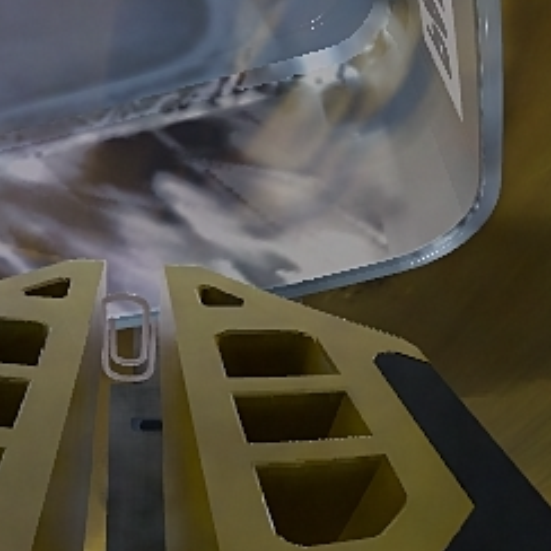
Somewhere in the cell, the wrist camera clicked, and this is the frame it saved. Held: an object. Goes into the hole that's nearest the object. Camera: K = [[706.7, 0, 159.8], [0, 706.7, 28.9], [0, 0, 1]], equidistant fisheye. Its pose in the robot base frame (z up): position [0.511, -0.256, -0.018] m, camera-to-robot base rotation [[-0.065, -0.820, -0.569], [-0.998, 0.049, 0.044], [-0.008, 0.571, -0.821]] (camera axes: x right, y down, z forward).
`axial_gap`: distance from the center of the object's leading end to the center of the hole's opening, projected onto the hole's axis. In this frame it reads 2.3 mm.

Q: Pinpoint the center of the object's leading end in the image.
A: (128, 379)

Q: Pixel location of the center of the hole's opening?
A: (158, 424)

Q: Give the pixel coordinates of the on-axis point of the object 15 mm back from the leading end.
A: (128, 340)

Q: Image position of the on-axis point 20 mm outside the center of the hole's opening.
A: (148, 420)

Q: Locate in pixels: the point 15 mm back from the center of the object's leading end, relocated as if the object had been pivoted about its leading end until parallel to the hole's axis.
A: (117, 371)

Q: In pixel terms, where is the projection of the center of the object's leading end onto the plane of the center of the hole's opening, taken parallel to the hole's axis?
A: (129, 381)

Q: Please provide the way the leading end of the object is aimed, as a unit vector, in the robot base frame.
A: [-0.99, 0.11, -0.06]

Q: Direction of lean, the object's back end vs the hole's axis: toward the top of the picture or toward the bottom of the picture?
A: Up

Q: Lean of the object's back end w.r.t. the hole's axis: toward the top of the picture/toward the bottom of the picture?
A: Up

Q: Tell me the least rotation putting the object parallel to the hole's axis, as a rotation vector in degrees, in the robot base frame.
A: [-2, -18, 6]

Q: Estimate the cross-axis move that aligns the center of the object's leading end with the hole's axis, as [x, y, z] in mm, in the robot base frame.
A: [-2.8, -4.7, 7.0]

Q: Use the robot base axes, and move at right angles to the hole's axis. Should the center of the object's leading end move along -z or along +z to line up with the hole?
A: +z

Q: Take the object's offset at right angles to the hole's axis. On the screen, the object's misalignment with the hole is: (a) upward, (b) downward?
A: (a) upward

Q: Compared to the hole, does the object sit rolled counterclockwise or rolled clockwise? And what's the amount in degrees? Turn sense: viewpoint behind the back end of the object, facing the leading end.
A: 1° clockwise

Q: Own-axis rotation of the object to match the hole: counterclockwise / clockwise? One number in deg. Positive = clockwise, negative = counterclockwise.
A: -1

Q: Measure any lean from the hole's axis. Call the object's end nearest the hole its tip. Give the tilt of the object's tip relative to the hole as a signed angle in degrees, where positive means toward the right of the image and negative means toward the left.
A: -6°

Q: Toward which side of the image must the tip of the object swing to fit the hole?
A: Right

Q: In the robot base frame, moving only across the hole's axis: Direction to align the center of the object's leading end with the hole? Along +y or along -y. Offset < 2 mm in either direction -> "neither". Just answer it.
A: -y

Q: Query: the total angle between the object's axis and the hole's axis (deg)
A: 19
